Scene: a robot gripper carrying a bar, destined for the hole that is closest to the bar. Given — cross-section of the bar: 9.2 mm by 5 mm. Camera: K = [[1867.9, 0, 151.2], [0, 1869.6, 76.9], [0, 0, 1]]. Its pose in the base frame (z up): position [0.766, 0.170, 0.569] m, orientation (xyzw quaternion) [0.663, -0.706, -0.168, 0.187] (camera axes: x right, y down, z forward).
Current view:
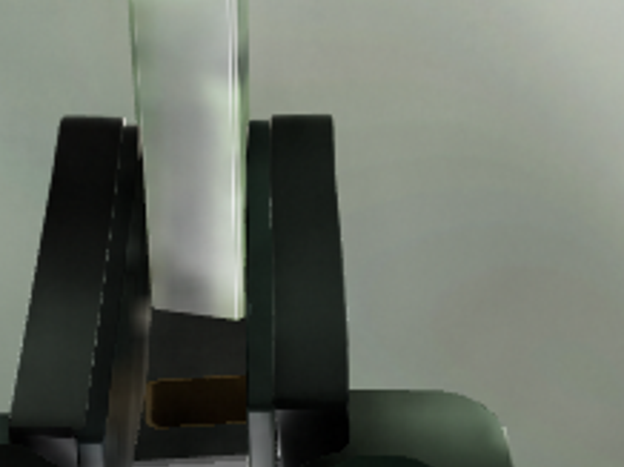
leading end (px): [201, 297]
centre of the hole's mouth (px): [207, 400]
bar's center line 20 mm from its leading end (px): [193, 134]
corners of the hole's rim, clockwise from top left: [149, 382], [262, 375], [268, 420], [151, 427]
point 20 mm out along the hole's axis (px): [199, 223]
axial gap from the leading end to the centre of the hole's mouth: 10.3 mm
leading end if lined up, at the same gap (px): [203, 312]
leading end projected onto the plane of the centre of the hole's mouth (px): [205, 385]
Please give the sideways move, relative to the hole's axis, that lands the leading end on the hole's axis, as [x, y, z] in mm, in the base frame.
[0.0, -0.1, 2.3]
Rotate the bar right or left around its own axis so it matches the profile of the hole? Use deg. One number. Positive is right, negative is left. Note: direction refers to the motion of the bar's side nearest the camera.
15
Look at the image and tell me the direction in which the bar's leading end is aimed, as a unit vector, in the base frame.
[-0.98, 0.00, -0.18]
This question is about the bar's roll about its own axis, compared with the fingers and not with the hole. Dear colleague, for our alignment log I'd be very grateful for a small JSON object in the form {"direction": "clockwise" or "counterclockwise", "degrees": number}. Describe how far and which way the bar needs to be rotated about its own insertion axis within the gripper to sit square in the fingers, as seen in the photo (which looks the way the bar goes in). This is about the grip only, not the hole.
{"direction": "counterclockwise", "degrees": 11}
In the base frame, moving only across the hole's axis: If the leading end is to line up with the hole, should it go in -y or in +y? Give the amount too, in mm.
0.1 mm -y
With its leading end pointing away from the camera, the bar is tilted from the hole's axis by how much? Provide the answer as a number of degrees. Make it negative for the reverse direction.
10
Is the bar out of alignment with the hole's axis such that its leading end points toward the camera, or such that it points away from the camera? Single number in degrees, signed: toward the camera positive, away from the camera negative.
-10
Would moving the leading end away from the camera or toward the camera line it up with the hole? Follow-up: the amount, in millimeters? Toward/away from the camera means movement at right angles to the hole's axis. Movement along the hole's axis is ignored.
2.3 mm toward
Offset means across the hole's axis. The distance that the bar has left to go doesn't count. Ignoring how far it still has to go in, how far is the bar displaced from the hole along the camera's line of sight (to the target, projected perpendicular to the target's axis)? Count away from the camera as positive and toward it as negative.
+2.3 mm
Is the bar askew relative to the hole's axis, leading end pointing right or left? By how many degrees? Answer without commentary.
0°
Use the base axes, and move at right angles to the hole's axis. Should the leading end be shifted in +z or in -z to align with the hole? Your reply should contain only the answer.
+z
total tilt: 10°
